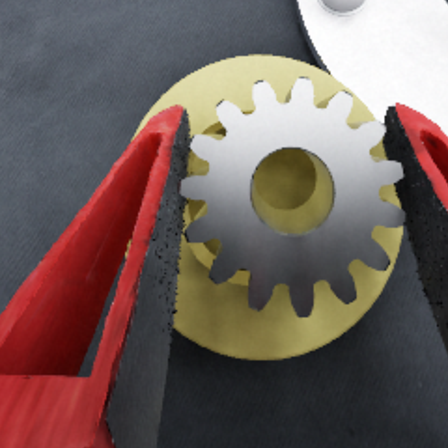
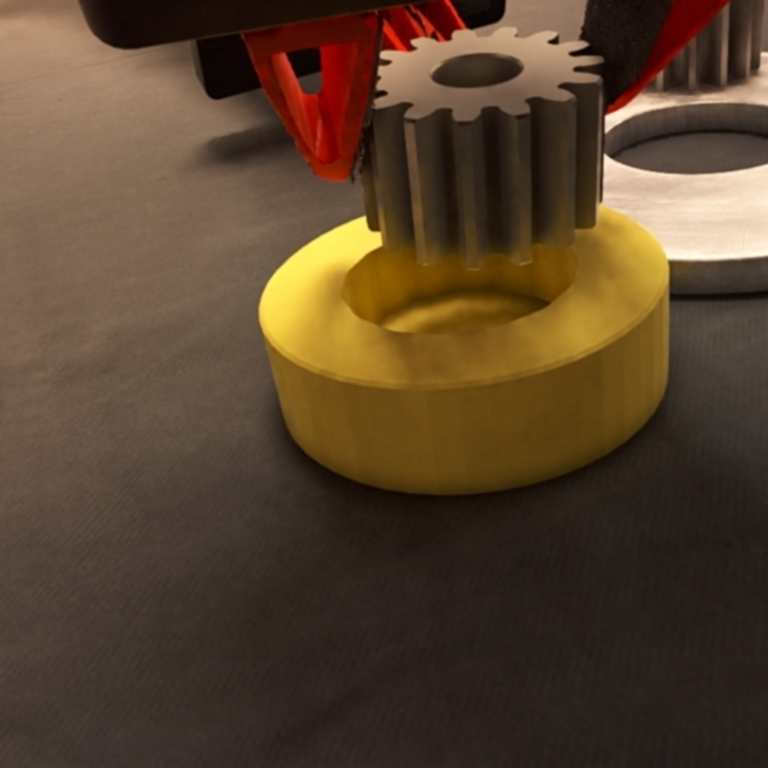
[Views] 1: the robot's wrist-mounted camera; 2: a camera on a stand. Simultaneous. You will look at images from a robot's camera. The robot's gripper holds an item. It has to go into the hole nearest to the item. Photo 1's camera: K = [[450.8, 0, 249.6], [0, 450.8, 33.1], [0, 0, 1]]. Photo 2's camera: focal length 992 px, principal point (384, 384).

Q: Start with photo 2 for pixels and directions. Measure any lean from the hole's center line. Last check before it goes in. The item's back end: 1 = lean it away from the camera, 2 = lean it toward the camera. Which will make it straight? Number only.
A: 1

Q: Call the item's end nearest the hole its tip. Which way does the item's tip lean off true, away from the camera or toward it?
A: Away

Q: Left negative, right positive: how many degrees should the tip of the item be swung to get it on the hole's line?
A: 2.7°

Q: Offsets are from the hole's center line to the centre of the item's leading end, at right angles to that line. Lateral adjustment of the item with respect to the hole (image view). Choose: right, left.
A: Left

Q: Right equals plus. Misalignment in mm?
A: 6 mm

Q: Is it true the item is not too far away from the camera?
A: No

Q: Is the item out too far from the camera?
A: Yes

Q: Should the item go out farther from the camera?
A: No
